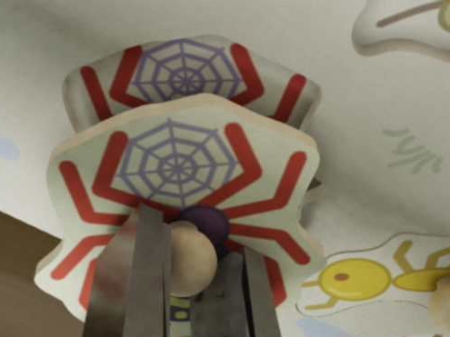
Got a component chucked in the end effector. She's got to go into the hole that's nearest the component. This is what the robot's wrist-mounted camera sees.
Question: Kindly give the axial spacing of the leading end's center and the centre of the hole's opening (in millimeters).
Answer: 17
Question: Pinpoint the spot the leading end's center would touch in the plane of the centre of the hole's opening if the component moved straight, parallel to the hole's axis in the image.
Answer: (185, 171)
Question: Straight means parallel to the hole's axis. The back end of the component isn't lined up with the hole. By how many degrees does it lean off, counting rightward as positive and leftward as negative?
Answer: +6°
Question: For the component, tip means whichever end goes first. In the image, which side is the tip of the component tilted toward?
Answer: Left
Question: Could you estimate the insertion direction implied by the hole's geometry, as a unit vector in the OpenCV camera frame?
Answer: [0.08, -0.80, 0.59]
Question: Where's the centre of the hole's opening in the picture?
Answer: (184, 164)
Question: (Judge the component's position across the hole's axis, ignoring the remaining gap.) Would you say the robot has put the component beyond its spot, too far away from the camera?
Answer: Yes
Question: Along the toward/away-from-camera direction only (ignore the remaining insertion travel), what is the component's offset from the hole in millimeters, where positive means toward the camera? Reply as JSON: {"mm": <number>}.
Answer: {"mm": -2}
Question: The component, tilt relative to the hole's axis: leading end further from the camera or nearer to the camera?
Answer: Further
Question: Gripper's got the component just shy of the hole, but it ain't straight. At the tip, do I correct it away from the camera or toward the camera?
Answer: Toward
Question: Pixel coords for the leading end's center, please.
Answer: (178, 235)
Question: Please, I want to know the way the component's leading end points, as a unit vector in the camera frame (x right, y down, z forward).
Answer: [-0.03, -0.70, 0.72]
